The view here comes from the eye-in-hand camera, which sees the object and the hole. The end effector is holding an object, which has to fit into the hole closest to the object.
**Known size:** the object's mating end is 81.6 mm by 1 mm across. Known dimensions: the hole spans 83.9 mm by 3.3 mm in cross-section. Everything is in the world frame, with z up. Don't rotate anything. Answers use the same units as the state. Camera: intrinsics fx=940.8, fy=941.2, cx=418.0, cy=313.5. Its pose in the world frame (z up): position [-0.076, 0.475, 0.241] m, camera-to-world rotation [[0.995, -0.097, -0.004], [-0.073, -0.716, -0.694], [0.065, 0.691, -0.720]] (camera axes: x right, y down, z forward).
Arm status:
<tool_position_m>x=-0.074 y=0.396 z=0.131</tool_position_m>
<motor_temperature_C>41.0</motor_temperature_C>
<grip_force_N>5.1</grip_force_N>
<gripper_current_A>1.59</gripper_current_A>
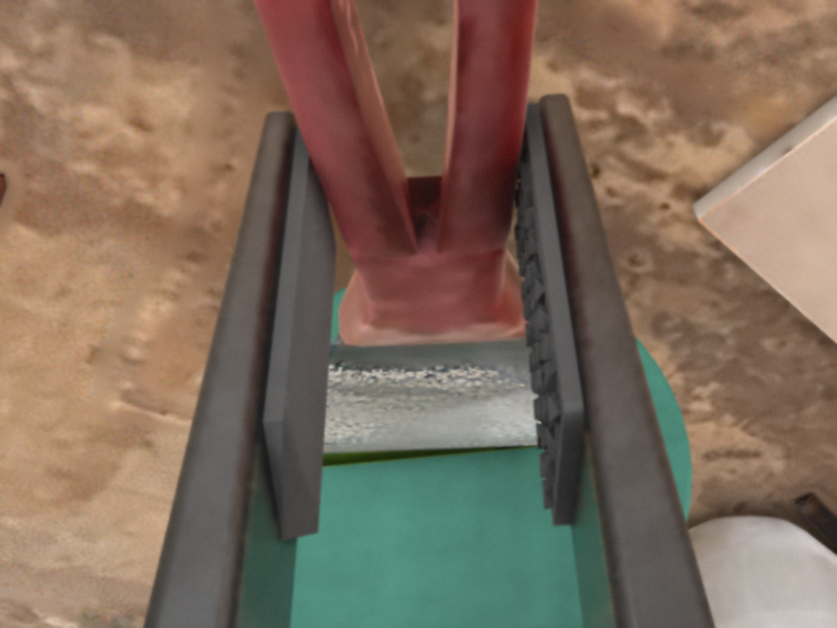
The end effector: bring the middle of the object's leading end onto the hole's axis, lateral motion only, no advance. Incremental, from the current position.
x=-0.001 y=0.000 z=0.000
